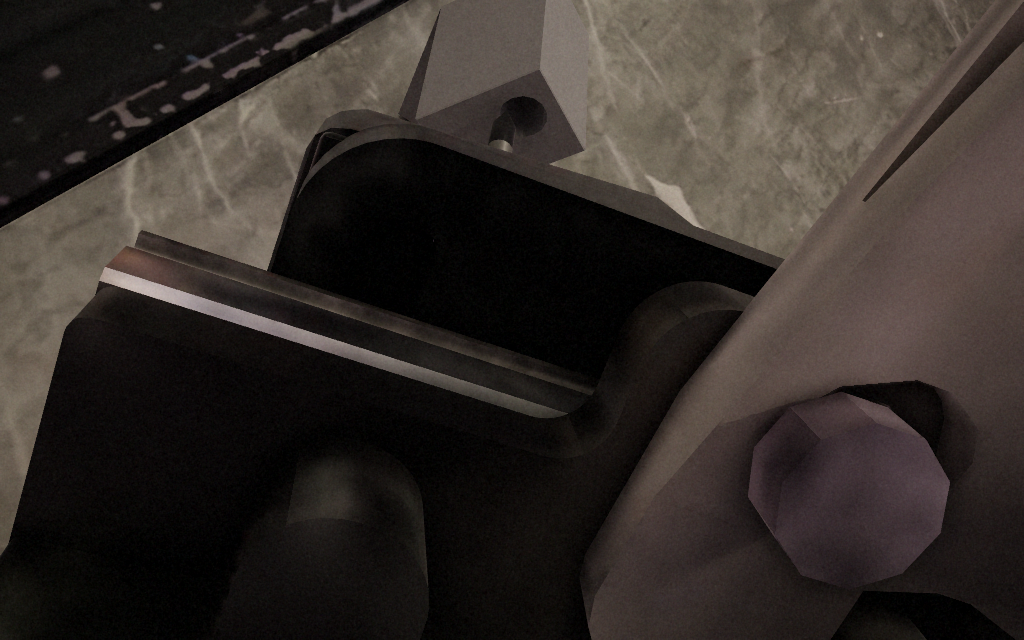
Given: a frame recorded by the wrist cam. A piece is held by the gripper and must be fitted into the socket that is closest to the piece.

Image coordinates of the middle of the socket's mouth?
[522, 116]
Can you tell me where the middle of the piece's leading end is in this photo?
[506, 112]
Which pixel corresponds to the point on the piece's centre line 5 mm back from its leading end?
[503, 125]
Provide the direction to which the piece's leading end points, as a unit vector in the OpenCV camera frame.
[0.10, -0.75, 0.65]
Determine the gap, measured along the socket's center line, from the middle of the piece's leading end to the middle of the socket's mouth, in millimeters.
3.3 mm
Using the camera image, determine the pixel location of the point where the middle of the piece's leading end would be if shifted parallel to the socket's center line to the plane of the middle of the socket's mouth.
[507, 104]
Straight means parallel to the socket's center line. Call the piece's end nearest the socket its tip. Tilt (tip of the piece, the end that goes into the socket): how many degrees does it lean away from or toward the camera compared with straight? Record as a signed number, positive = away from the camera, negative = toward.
-4°
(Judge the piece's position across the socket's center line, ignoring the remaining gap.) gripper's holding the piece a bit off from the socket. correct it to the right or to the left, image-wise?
to the right
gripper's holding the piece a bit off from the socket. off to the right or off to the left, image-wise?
to the left
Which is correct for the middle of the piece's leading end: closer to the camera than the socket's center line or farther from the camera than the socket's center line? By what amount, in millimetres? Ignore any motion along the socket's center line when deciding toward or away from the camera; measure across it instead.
Closer, 2.9 mm
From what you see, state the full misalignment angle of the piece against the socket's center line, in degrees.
4 deg
